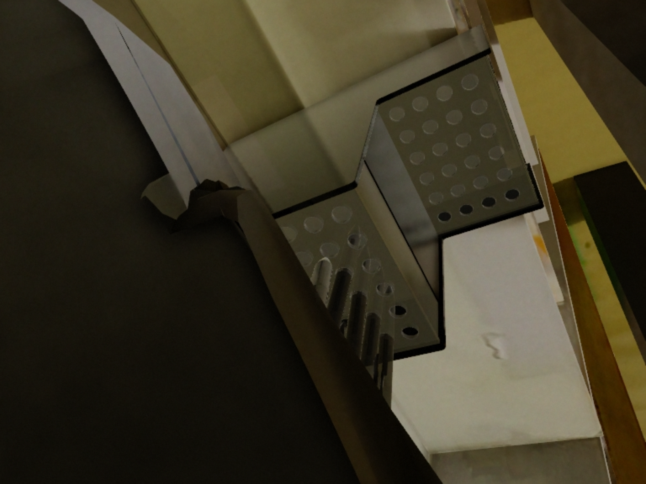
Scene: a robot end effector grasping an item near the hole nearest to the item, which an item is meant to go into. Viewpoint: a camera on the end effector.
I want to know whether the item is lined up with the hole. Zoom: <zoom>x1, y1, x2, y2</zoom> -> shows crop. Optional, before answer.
<zoom>270, 220, 370, 320</zoom>
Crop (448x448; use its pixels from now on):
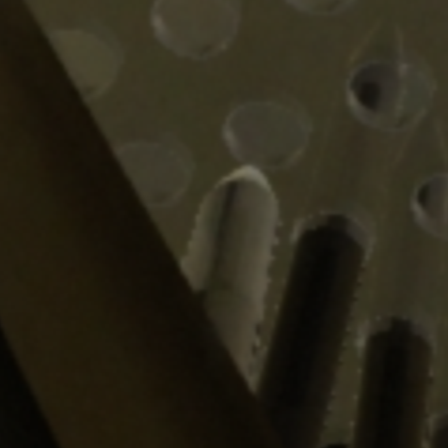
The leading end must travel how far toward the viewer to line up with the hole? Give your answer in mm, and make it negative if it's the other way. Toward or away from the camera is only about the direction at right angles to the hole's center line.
-0.2
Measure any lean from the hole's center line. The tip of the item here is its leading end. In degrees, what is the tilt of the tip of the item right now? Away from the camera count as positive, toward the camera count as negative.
+21.0°
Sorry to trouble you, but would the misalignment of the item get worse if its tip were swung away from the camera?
Yes
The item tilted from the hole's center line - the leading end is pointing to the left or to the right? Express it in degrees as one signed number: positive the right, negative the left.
-1.2
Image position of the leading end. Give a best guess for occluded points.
(249, 177)
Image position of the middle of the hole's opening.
(265, 136)
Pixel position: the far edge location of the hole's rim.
(256, 165)
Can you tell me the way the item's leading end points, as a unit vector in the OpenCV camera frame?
[0.08, -0.28, 0.96]
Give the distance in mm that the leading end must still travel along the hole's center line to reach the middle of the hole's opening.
9.9 mm
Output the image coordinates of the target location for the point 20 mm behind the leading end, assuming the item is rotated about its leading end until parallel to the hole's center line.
(219, 272)
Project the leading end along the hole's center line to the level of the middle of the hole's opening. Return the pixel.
(263, 134)
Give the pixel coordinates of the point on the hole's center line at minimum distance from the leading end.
(251, 179)
